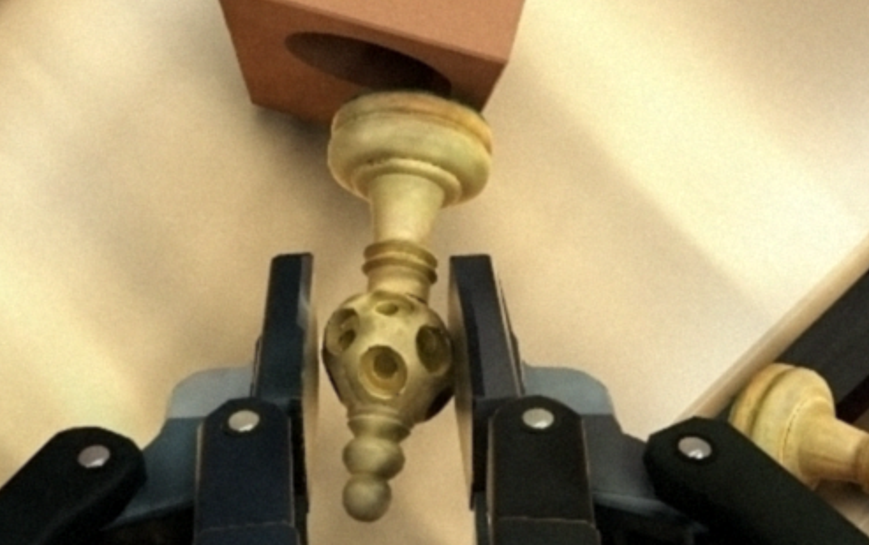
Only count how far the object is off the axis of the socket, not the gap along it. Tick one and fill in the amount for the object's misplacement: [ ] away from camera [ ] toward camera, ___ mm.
Away from camera, 12 mm

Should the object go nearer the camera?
Yes

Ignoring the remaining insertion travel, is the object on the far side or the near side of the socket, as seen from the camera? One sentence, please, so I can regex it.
It is on the far side.

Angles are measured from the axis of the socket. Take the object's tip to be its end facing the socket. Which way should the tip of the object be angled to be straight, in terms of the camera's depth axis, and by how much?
Toward the camera, 17°

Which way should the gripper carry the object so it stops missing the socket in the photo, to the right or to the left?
It should carry it to the left.

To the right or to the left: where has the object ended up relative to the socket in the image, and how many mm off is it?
To the right, 10 mm

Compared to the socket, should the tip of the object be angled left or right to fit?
Right.

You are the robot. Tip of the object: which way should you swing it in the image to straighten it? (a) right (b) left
a

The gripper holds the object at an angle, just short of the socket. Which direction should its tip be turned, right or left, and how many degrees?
Right, 8 degrees
